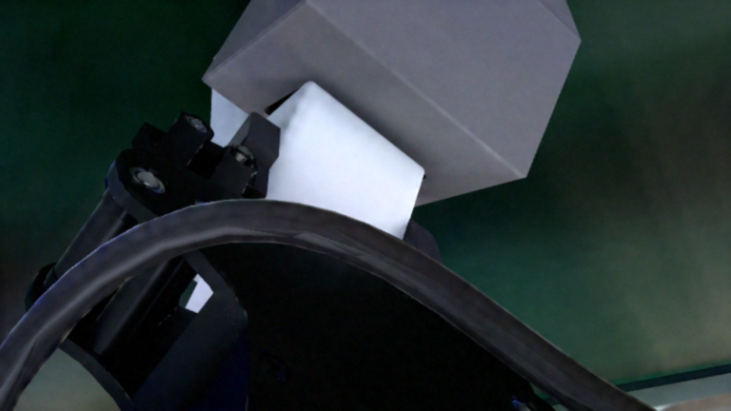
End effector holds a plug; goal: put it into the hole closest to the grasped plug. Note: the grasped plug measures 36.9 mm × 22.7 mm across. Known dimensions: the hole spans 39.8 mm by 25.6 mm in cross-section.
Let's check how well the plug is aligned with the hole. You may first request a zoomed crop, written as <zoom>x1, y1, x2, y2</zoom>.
<zoom>270, 0, 600, 330</zoom>
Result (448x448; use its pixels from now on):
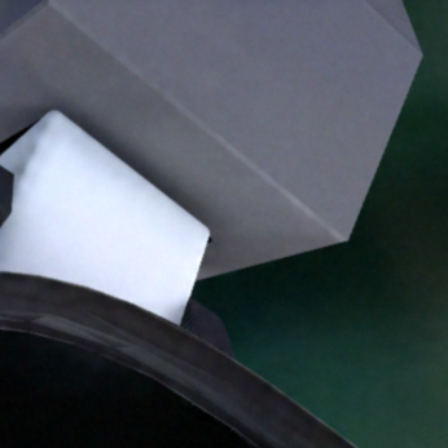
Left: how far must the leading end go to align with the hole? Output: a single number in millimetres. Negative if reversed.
0.2
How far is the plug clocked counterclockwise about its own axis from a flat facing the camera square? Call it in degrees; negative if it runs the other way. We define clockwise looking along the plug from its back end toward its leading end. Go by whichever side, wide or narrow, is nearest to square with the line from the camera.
-21
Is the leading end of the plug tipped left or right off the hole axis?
Left
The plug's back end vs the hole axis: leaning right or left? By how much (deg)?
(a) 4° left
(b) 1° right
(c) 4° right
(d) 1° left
c
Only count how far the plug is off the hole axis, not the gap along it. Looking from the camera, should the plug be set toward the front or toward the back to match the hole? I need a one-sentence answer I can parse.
It should be set toward the back.
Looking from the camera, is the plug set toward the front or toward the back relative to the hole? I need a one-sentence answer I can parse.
It is set toward the front.
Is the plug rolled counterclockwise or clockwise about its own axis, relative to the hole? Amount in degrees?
2° counterclockwise
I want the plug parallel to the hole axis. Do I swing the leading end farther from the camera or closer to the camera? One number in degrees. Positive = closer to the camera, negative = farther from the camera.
16
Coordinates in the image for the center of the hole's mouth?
(100, 194)
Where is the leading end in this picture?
(99, 197)
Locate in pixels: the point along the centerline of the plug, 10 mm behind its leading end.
(83, 236)
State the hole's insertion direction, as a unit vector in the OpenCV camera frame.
[0.40, -0.82, 0.40]
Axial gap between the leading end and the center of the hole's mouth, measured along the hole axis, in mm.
4.5 mm
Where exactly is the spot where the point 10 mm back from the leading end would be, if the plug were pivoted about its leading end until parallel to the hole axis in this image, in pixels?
(76, 241)
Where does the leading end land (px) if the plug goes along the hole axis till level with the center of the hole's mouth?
(109, 178)
